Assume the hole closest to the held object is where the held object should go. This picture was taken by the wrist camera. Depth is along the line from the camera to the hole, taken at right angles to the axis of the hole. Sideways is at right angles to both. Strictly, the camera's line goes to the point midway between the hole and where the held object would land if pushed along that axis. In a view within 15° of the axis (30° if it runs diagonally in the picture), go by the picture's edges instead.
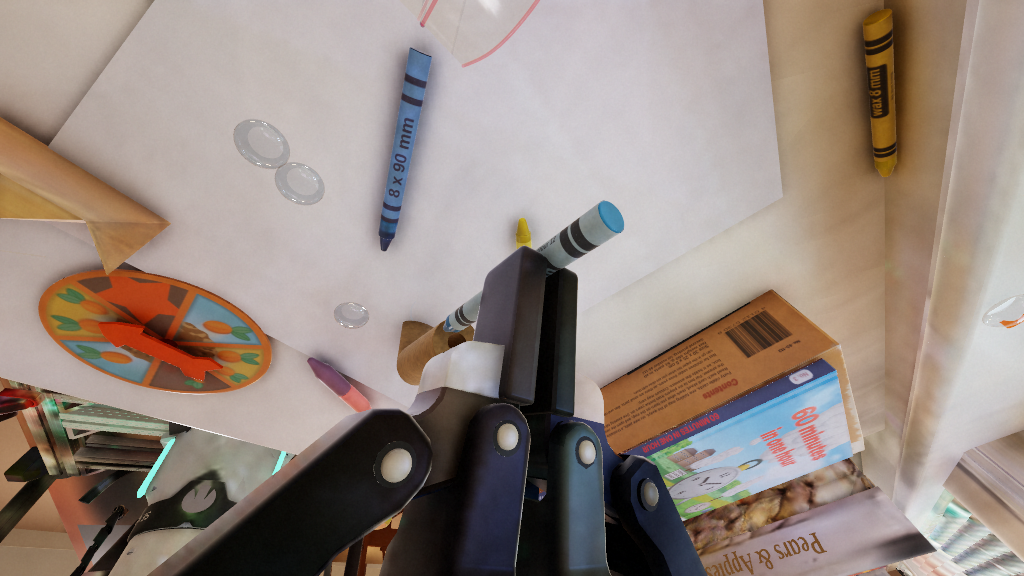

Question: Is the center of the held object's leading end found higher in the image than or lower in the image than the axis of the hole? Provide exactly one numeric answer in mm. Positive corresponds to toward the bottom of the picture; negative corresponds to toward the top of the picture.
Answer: -7.6

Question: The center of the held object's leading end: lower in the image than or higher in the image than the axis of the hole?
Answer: higher
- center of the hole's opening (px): [457, 342]
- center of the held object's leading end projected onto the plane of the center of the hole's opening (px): [443, 330]
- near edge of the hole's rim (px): [449, 347]
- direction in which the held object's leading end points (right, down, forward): [-0.55, 0.36, 0.76]

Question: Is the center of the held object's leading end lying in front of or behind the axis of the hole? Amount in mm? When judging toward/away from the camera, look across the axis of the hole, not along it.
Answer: 2.7 mm in front

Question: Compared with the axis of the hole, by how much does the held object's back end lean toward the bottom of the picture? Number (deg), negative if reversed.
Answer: 0
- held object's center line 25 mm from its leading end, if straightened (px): [473, 310]
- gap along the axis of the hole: 2.8 mm
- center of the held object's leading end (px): [445, 328]

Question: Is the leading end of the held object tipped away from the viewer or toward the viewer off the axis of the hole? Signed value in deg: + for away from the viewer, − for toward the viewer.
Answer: 0

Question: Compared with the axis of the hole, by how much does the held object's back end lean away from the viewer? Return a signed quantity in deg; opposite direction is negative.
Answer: 0
